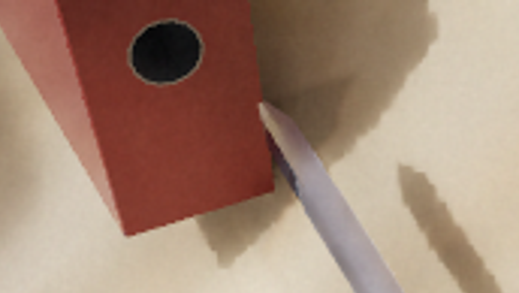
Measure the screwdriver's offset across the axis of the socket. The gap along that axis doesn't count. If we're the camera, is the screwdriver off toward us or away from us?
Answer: away from us
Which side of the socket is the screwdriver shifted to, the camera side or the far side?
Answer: The far side, 3.7 mm.
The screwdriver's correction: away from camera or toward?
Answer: Toward the camera.
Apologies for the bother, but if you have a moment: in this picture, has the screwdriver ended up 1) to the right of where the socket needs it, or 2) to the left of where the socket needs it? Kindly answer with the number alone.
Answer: 1
